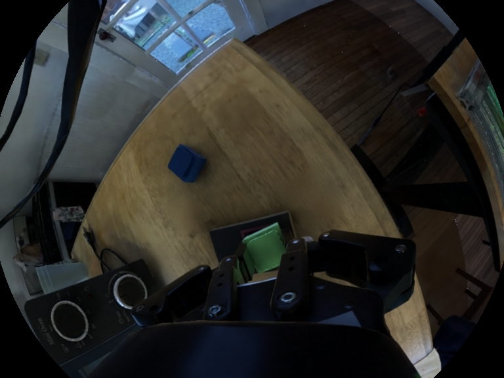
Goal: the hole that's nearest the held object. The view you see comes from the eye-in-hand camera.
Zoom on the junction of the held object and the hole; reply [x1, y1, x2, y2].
[240, 180, 340, 280]
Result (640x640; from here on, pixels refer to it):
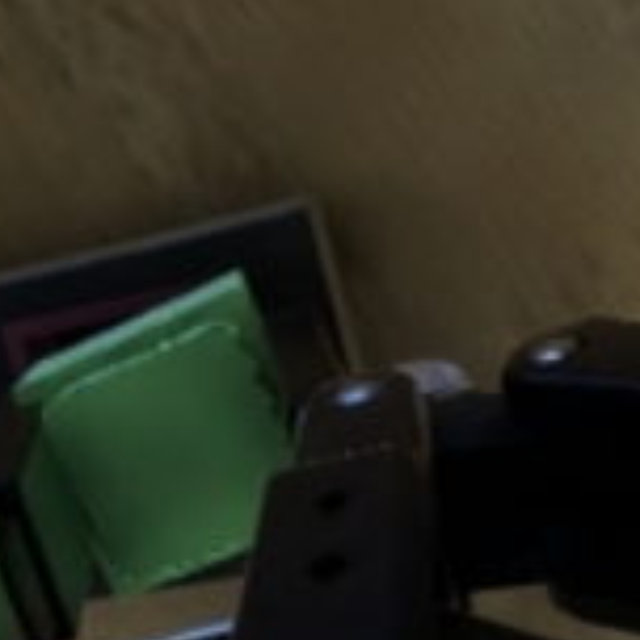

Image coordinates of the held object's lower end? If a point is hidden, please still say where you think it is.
[184, 416]

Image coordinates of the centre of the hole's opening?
[152, 419]

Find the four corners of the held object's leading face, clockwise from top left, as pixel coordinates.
[35, 363], [238, 269], [333, 464], [131, 553]

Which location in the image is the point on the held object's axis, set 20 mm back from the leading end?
[177, 450]

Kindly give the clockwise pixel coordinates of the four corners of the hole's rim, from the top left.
[21, 339], [229, 291], [285, 496], [79, 533]

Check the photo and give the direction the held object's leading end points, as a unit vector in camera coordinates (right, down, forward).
[0.14, 0.09, 0.99]

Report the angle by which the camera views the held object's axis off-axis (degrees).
13°

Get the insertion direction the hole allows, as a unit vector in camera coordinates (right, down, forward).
[0.28, 0.00, 0.96]

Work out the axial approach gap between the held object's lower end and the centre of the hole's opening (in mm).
5.8 mm

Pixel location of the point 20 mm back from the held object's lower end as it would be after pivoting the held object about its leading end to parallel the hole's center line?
[153, 463]

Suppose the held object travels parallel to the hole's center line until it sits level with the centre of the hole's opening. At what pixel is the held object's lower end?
[192, 404]

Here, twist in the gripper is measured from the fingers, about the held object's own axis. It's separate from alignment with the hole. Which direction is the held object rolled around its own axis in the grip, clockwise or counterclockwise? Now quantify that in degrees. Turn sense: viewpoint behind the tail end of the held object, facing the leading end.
counterclockwise, 9°

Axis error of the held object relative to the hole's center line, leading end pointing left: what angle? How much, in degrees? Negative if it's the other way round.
8

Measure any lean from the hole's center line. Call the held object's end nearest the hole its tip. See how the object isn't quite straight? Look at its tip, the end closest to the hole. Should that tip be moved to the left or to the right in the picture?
Right

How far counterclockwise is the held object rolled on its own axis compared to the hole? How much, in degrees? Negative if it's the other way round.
11

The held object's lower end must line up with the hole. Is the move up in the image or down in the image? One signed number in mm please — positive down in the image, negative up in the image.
2.7
